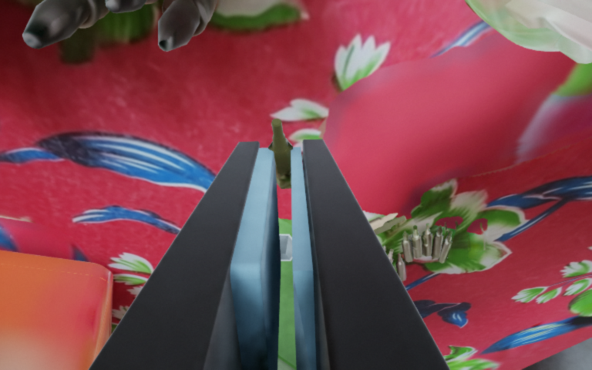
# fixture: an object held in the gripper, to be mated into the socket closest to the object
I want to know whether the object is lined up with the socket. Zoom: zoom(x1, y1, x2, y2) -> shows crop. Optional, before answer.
zoom(110, 20, 400, 310)
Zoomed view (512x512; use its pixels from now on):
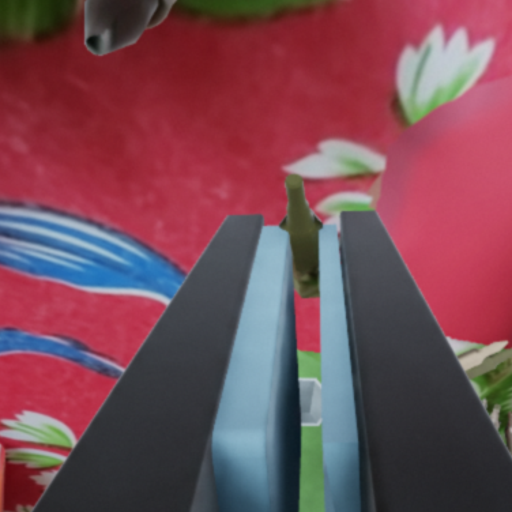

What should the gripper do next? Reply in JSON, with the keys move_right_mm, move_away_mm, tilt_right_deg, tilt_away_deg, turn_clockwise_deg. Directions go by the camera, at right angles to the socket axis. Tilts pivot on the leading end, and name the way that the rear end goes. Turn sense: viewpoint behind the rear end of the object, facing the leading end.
{"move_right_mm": 0.4, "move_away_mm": -2.9, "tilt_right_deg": 6, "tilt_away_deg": 10, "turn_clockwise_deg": 0}

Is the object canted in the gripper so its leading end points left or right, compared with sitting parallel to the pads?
Right

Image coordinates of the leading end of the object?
(310, 286)

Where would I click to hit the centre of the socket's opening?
(300, 401)

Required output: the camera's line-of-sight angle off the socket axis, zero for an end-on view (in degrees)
23°

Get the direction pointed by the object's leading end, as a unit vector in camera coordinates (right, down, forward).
[0.04, 0.40, 0.91]

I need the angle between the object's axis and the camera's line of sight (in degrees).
25°

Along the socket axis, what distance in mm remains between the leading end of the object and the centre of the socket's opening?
31.7 mm

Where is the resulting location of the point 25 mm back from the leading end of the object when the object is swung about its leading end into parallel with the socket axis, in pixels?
(325, 147)

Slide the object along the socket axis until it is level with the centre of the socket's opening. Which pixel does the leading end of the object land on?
(300, 385)
